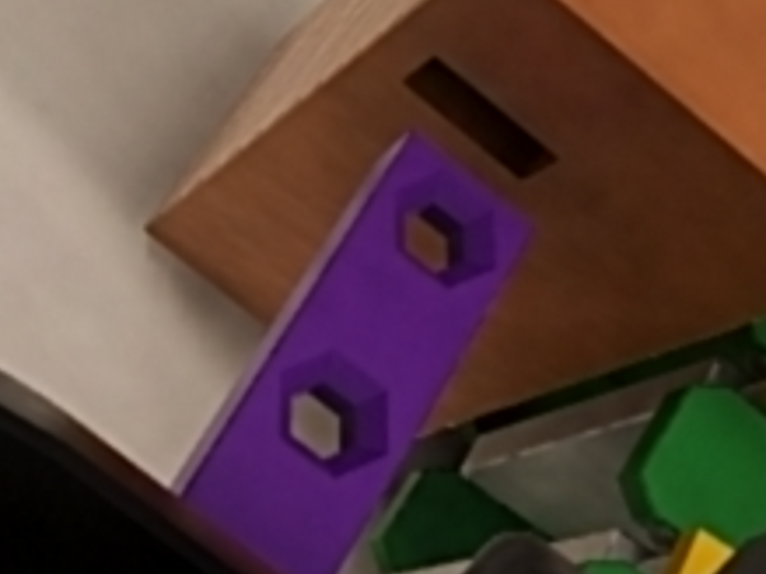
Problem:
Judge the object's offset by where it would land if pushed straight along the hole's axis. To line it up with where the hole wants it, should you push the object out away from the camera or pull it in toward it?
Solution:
Push out
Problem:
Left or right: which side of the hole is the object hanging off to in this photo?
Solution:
right
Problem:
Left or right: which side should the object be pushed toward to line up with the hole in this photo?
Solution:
left
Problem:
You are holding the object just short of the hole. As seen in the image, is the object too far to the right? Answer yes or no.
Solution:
Yes
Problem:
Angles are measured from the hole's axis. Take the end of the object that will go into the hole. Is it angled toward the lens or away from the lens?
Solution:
Away from the lens
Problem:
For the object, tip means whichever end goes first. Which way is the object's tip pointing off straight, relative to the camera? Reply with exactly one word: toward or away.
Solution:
away
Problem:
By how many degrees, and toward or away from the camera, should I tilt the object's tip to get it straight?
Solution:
10 degrees, toward the camera.
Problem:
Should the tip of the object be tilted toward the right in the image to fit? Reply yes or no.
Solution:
yes
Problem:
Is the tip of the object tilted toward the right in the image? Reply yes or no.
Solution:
no
